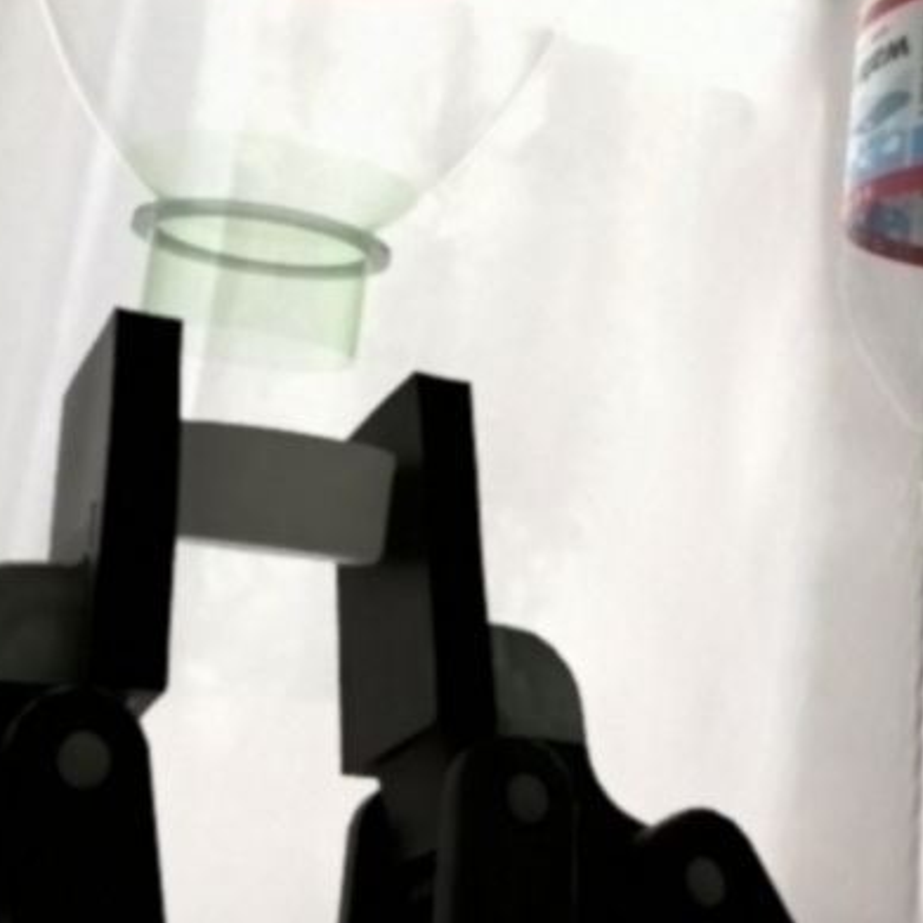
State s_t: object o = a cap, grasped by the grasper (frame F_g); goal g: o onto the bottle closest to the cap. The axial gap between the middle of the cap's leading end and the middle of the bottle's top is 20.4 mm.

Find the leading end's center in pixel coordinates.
(265, 442)
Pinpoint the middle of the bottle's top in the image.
(260, 249)
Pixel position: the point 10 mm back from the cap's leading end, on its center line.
(252, 537)
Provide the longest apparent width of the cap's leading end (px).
262 px
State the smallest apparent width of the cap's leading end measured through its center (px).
29 px
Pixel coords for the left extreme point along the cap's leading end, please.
(135, 424)
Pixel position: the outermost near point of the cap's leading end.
(269, 426)
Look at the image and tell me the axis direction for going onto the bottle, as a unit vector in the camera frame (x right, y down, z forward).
[0.14, -0.97, 0.19]
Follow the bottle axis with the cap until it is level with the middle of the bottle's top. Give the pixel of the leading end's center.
(293, 256)
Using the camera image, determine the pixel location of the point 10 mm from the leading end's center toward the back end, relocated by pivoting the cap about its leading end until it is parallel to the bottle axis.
(251, 537)
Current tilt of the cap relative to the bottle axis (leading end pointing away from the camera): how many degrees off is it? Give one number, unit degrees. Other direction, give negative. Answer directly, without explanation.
1
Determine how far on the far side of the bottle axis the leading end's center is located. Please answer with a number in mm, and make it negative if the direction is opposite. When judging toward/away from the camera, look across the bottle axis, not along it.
0.7
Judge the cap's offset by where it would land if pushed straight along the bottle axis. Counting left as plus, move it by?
3.6 mm
